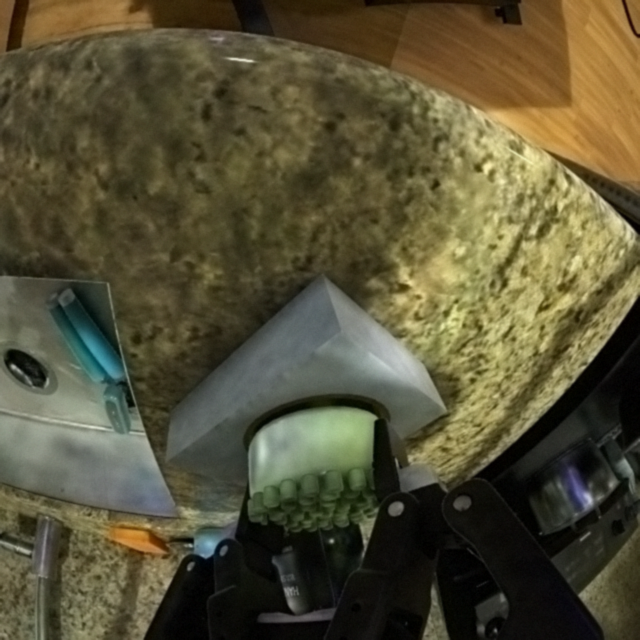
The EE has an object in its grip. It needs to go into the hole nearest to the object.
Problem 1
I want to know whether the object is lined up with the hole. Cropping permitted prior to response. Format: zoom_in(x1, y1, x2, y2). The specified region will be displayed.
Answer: zoom_in(220, 300, 490, 570)
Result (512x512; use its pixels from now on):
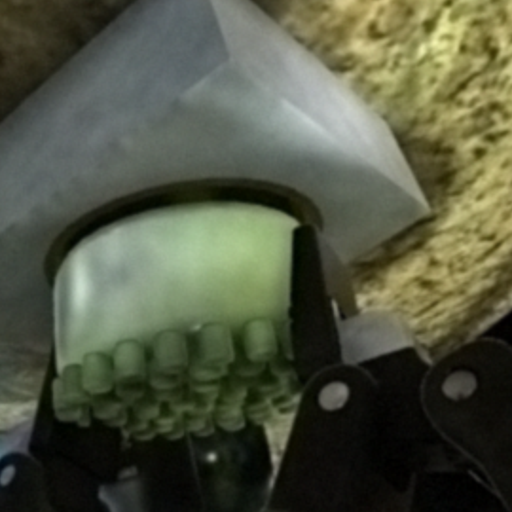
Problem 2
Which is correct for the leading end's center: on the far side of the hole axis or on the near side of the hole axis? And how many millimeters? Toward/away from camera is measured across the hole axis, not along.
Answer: near side, 2.5 mm
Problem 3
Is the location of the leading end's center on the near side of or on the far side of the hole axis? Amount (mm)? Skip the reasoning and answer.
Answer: near side, 2.5 mm
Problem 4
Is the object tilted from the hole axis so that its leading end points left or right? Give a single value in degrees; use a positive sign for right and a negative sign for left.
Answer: +2
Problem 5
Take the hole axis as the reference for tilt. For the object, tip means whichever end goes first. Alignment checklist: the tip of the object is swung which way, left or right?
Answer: right
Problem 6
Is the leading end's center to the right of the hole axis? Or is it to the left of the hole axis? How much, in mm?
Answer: left, 0.4 mm
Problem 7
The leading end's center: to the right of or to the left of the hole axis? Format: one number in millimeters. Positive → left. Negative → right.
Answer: +0.4
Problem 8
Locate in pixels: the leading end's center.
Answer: (186, 267)
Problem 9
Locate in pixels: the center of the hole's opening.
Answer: (186, 262)
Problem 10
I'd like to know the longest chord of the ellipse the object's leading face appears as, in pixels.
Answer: 249 px
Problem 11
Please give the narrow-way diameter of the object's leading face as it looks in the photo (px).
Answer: 116 px
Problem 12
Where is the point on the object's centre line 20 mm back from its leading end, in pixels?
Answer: (199, 344)
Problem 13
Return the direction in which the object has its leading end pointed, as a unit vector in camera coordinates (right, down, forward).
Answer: [-0.15, -0.64, 0.76]
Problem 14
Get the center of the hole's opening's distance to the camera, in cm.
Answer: 14.6 cm
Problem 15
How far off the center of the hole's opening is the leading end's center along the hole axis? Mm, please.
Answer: 2.5 mm
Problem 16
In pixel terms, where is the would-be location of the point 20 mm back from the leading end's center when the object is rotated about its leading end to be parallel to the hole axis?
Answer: (202, 344)
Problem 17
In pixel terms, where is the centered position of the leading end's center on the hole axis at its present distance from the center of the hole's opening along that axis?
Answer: (188, 271)
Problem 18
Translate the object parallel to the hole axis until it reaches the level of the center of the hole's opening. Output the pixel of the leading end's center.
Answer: (184, 258)
